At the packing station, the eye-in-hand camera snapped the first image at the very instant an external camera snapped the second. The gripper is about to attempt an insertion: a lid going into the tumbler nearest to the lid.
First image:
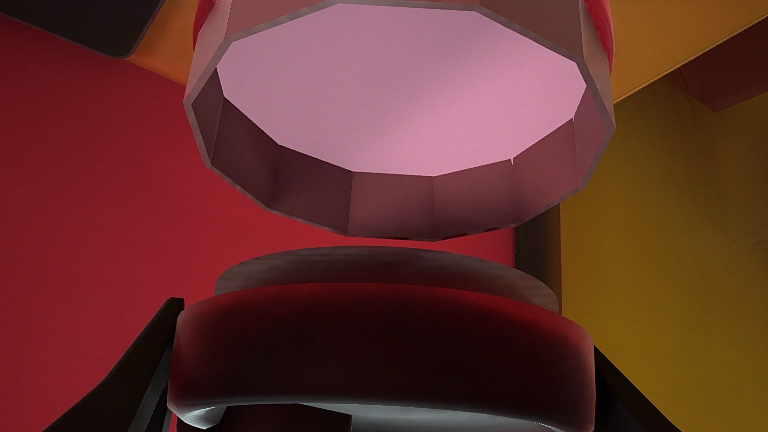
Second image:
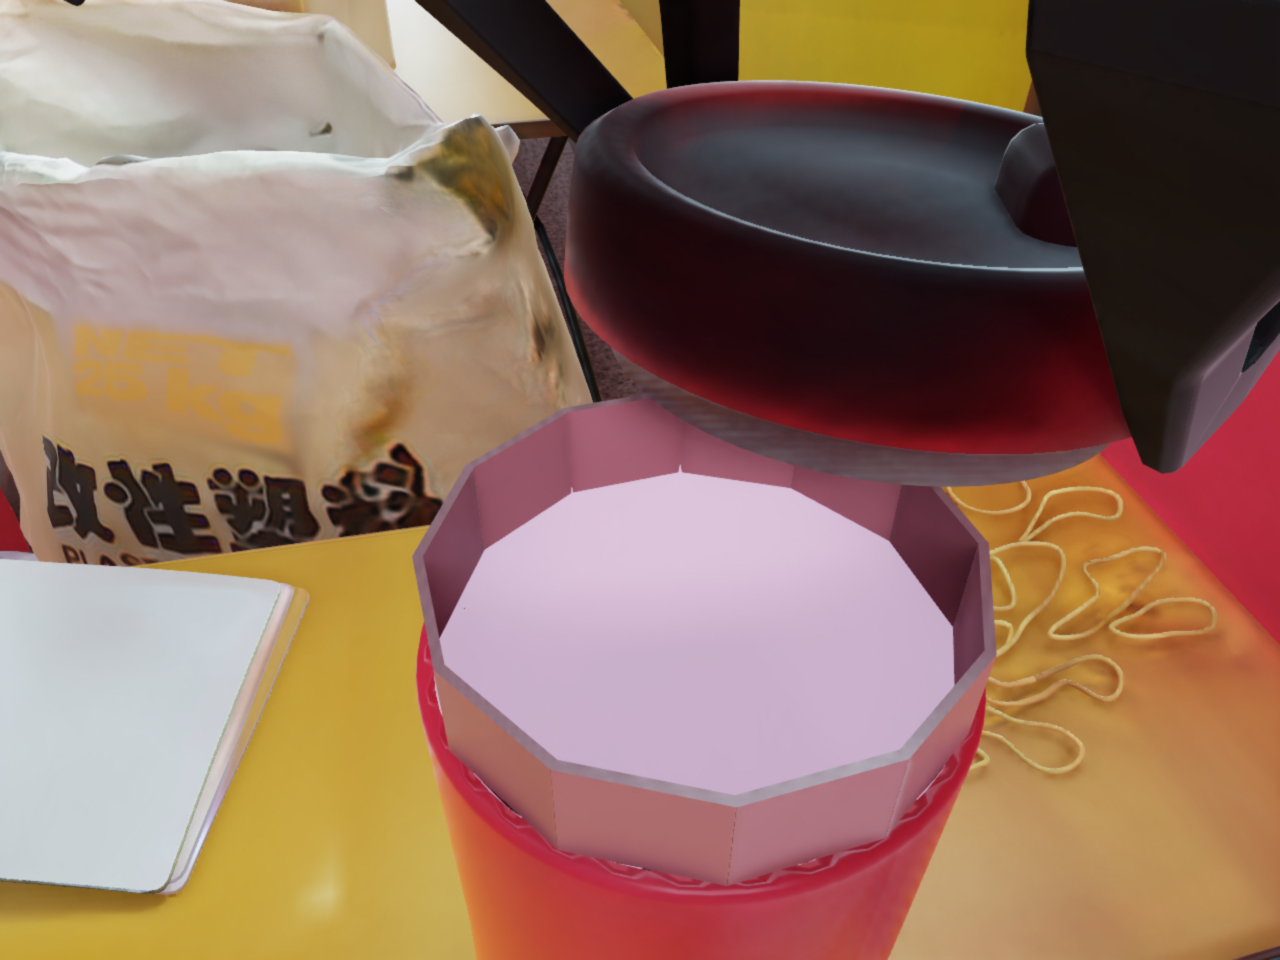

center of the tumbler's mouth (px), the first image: (397, 147)
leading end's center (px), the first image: (385, 301)
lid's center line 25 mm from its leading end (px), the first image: (378, 422)
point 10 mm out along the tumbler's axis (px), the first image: (394, 193)
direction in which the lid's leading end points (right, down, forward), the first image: [0.06, -0.93, 0.37]
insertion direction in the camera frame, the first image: [0.05, -0.88, 0.47]
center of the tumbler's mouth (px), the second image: (703, 550)
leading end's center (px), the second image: (859, 345)
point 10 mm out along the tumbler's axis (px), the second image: (706, 493)
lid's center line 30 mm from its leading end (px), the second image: (910, 131)
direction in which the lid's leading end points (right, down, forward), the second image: [-0.09, 0.82, 0.56]
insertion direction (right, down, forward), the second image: [0.00, 0.78, 0.63]
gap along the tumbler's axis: 1.74 cm
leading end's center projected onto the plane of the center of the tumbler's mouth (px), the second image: (843, 443)
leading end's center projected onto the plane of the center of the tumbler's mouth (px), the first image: (389, 229)

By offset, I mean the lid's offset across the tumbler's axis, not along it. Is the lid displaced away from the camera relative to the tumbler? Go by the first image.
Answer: Yes

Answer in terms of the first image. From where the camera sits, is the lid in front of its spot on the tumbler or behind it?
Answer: behind

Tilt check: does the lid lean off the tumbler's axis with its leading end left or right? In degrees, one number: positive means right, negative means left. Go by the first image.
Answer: 1

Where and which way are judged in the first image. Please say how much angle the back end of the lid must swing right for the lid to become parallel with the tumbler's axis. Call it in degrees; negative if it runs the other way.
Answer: 1

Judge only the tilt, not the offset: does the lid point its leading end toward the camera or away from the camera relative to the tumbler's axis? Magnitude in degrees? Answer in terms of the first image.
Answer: toward, 7 degrees

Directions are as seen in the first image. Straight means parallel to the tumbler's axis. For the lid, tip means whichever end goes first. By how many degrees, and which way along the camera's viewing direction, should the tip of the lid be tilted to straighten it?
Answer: 7° away from the camera

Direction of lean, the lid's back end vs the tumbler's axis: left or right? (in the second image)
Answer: right

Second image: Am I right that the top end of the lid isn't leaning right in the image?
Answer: No
